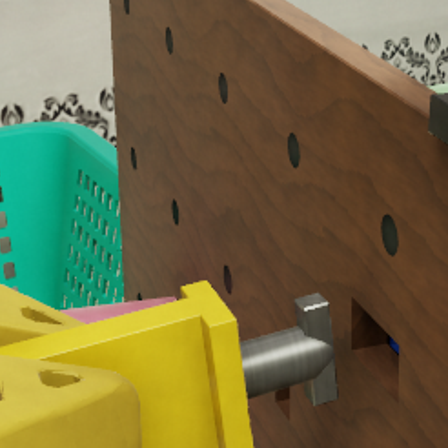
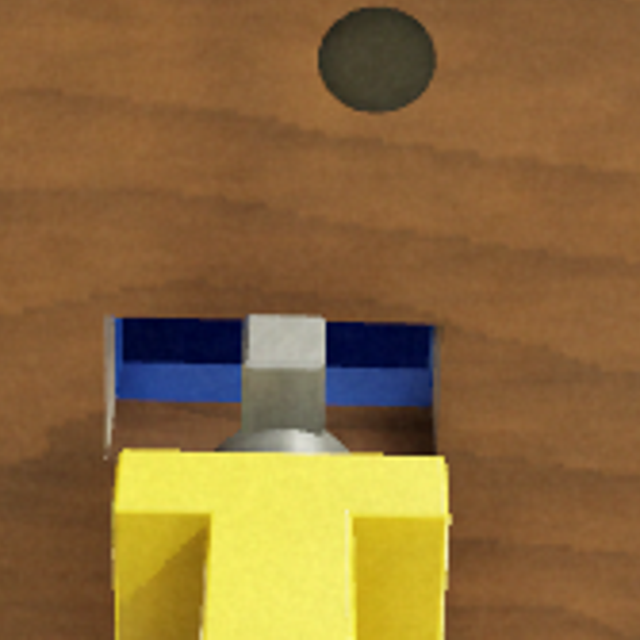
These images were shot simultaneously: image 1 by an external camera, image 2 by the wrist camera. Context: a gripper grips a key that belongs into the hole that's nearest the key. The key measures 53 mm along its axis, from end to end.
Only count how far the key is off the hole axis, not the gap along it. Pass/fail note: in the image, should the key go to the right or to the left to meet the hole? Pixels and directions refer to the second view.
To the left
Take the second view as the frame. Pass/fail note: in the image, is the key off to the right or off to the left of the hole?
Off to the right
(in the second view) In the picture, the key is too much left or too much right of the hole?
Too much right
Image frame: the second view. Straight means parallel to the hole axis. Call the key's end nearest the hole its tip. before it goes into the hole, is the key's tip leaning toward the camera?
yes
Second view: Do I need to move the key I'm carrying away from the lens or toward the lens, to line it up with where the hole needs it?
I need to move it away from the lens.
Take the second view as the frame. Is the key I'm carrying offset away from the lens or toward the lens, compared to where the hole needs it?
It's offset toward the lens.
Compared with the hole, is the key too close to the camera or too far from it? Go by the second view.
Too close
